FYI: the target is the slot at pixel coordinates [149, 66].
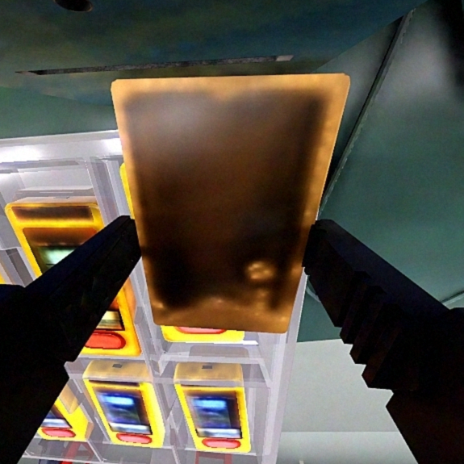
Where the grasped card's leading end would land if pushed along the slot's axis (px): [225, 63]
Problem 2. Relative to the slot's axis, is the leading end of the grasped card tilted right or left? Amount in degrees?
1.0 degrees right
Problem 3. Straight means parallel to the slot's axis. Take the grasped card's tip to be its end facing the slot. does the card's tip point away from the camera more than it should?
no
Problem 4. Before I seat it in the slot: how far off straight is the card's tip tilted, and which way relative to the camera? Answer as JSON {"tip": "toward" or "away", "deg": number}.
{"tip": "toward", "deg": 2.2}
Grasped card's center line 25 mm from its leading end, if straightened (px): [224, 183]
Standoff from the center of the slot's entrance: 0.0026 m
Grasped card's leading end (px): [225, 77]
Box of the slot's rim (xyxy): [27, 55, 279, 74]
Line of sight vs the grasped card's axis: 81.4 degrees
